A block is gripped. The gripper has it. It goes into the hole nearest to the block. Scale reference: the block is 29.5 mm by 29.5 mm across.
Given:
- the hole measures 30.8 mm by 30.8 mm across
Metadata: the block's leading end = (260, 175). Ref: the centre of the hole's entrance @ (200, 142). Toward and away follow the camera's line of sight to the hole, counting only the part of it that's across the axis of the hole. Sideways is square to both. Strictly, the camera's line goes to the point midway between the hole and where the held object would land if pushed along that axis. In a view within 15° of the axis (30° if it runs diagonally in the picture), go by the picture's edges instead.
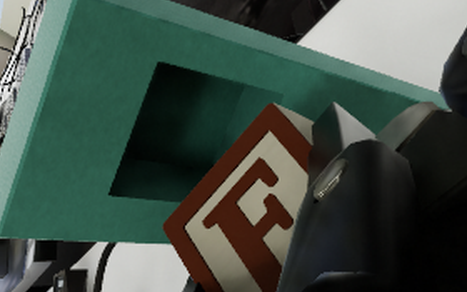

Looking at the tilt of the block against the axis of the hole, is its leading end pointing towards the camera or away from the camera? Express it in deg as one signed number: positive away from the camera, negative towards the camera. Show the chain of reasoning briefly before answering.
Leading end at (260, 175)
10 mm back along its center line: (290, 213)
If it were straight, that would be at (284, 205)
The difference has a component of 13.4 px away from the camera
At about 3.85 px/mm, that's 13.4 / 3.85 = 3.5 mm
Its back end leans asin(3.5 / 10) = 20° that way, so its leading end points towards the camera
Final answer: -20
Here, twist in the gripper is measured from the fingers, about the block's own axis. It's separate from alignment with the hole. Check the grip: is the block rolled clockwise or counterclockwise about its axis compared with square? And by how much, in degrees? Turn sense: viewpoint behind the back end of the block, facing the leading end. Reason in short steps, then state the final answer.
Across its leading end, its midline runs from (212, 229) to (311, 119)
Square in the fingers, that would run from (214, 229) to (309, 118)
So it's rolled about 2° clockwise
Final answer: clockwise, 2 degrees
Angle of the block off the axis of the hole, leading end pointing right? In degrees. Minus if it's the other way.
0
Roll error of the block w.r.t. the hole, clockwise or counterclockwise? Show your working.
Across its leading end, its midline runs from (212, 229) to (311, 119)
Matched to the hole, that would run from (225, 228) to (299, 116)
So it's rolled about 15° clockwise
Final answer: clockwise
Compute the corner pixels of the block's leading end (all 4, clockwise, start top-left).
(270, 99), (342, 134), (253, 231), (159, 226)
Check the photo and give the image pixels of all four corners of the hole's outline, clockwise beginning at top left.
(157, 60), (284, 94), (234, 207), (107, 195)
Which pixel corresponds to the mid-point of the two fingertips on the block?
(306, 217)
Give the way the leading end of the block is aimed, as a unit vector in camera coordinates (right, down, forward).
[-0.59, -0.62, 0.52]
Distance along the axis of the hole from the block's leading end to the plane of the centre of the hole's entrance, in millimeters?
18.7 mm
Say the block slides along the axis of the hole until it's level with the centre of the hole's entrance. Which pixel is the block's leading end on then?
(225, 131)
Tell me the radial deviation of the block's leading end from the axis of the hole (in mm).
5.9 mm
